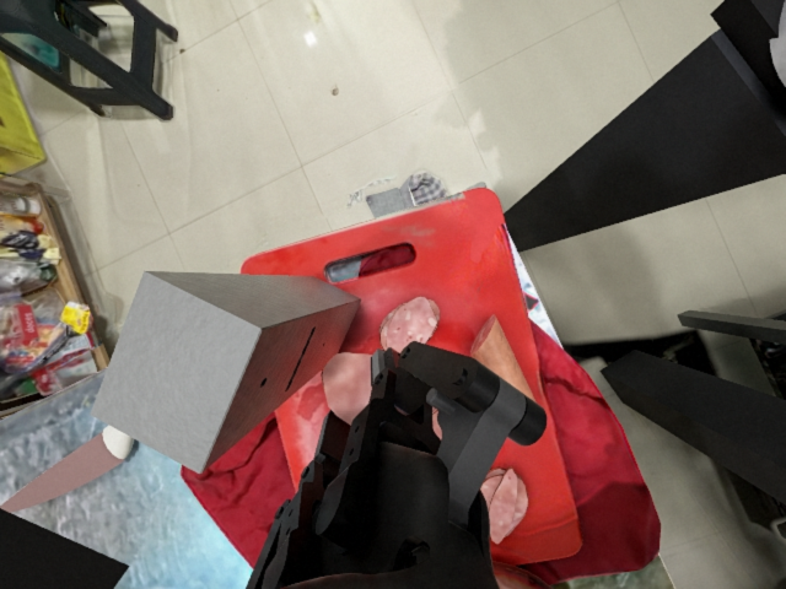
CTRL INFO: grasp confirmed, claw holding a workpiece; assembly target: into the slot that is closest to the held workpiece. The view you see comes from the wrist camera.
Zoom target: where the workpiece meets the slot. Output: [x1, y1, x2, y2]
[250, 280, 410, 440]
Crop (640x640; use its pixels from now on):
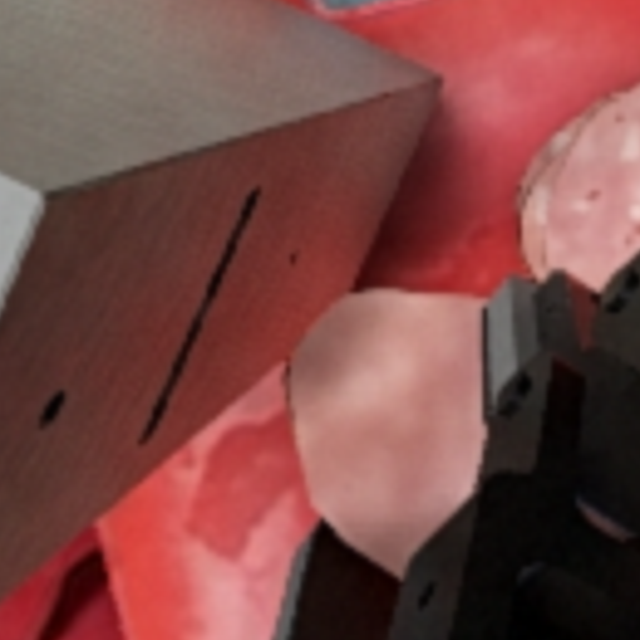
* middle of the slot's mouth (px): (200, 317)
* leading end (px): (307, 330)
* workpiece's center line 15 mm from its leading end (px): (387, 390)
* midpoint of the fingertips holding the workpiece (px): (461, 462)
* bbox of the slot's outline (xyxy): [140, 187, 258, 443]
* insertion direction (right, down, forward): [-0.90, -0.42, 0.08]
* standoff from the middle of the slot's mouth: 15 mm
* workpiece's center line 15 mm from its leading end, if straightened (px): (397, 374)
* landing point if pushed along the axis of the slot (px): (218, 286)
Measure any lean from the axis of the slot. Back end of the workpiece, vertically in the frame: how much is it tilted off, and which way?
10°, down
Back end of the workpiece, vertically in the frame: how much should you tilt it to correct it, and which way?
10°, up
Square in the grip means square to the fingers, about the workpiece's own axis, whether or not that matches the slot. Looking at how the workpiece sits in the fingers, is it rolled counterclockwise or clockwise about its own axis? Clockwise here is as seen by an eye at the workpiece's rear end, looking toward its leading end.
clockwise
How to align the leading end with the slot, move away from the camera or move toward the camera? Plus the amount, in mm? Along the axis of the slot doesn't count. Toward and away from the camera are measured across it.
Can't tell exactly from this view: probably between 10 mm toward and 3 mm away. I'd look again from closer, or from another side.
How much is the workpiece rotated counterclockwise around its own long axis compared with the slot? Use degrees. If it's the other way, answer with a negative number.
-18
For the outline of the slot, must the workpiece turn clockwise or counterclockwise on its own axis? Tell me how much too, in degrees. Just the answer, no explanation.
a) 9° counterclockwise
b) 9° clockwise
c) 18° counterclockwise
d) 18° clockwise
c
